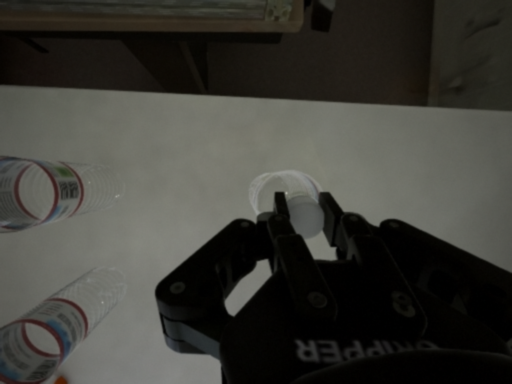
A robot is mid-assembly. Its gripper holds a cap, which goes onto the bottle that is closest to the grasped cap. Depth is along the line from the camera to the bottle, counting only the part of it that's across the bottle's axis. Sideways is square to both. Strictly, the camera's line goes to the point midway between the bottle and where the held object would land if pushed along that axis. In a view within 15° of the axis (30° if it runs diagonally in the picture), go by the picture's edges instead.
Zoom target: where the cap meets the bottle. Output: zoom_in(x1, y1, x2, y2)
zoom_in(240, 150, 340, 250)
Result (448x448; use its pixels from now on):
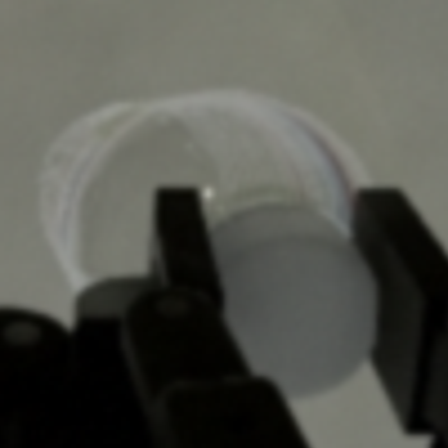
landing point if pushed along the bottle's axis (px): [253, 273]
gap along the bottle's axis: 11.9 mm
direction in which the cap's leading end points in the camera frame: [0.01, -0.29, 0.96]
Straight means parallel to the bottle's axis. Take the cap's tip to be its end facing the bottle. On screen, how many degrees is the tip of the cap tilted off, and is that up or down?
14°, up
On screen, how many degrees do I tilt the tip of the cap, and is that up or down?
14°, down
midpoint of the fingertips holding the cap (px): [270, 240]
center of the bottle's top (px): [269, 269]
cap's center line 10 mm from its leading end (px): [284, 309]
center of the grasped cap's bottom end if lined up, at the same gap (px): [289, 279]
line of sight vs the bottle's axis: 18°
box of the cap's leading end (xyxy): [185, 201, 360, 363]
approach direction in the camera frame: [-0.09, -0.07, 0.99]
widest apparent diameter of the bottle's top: 172 px
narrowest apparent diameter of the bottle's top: 166 px
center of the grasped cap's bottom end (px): [272, 284]
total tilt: 14°
